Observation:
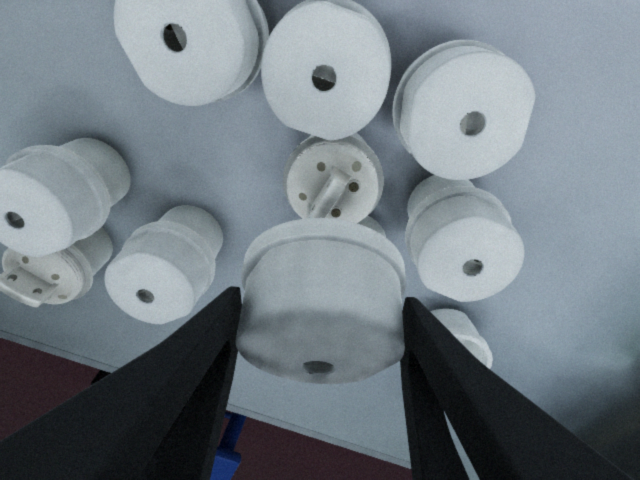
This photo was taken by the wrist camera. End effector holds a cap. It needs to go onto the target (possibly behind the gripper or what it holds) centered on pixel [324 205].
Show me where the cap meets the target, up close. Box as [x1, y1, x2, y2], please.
[190, 110, 480, 400]
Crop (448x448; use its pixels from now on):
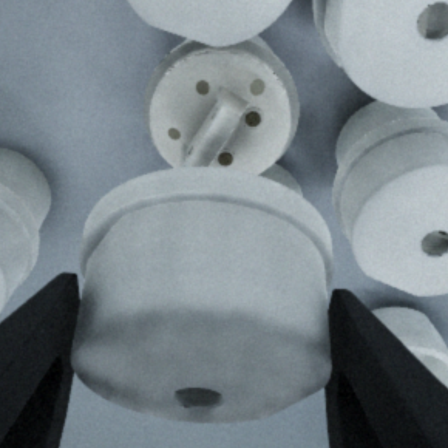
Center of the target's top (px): (208, 148)
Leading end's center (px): (206, 251)
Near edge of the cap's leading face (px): (221, 166)
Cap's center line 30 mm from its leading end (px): (198, 392)
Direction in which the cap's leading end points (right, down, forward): [0.05, -0.75, 0.66]
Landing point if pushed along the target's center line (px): (217, 155)

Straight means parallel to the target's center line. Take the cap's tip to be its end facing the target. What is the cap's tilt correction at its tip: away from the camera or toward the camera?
The tip needs 18° away from the camera.

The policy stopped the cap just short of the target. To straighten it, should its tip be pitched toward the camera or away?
Its tip should be pitched away from the camera.

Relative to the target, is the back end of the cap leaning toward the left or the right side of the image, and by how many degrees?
Toward the right side, 3 degrees

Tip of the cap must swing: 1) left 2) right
2

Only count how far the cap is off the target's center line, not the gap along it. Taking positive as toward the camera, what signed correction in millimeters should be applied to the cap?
+2 mm
